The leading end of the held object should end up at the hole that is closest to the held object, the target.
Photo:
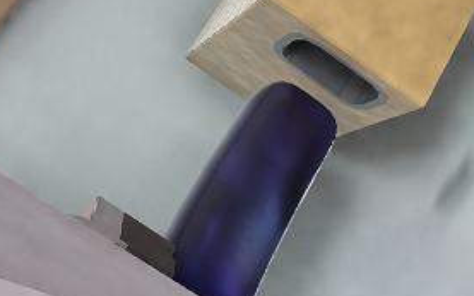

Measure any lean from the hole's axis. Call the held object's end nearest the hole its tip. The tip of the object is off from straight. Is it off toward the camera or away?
away
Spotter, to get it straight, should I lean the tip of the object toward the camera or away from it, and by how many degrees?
Toward the camera, 4°
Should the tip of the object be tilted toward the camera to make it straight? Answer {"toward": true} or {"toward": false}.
{"toward": true}
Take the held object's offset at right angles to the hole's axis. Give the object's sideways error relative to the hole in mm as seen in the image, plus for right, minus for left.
-1.8 mm
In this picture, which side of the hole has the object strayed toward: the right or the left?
It has strayed toward the left.
